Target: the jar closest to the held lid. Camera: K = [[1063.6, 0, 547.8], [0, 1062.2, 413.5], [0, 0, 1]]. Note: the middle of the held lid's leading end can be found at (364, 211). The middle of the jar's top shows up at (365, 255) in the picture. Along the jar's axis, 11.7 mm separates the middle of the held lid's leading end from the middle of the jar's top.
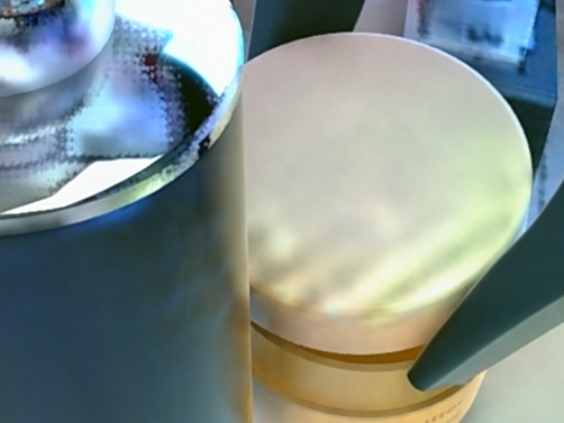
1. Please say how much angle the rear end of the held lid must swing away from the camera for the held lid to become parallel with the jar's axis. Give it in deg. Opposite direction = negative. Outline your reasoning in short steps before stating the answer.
If it were straight, the held lid would be seen about 44° from end-on
It's seen about 35° from end-on
Its rear end leans 44 - 35 = 9° toward the camera, so its lower end points away from the camera
So: 9

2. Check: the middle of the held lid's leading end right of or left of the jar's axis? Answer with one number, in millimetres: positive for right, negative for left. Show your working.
Lower end at (364, 211), jar at (365, 255)
Gap along the axis ≈ 11.7 mm
Pushed straight on, it lands at (360, 246)
Its miss has a component of 5.4 px left
Scale that way ≈ 4.41 px/mm
Offset = 5.4 / 4.41 = 1.2 mm
So: -1.2

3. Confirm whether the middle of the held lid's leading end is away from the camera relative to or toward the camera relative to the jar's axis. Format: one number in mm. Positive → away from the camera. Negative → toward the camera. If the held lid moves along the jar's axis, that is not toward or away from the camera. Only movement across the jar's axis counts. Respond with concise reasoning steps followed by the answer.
Lower end at (364, 211), jar at (365, 255)
Gap along the axis ≈ 11.7 mm
Pushed straight on, it lands at (360, 246)
Its miss has a component of 8.8 px away from the camera
Scale that way ≈ 3.27 px/mm
Offset = 8.8 / 3.27 = 2.7 mm
So: 2.7

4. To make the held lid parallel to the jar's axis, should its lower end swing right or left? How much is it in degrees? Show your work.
Lower end at (364, 211)
10 mm back along its center line: (361, 183)
If it were straight, that would be at (367, 178)
The difference has a component of 5.0 px left
At about 4.76 px/mm, that's 5.0 / 4.76 = 1.1 mm
Its rear end leans asin(1.1 / 10) = 6° that way, so its lower end points right
So: Left, 6°
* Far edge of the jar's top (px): (375, 155)
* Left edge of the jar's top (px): (216, 236)
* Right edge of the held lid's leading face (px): (525, 222)
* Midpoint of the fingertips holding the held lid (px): (339, 251)
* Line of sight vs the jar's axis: 41°
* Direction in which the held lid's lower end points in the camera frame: [-0.11, 0.41, 0.90]
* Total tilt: 11°
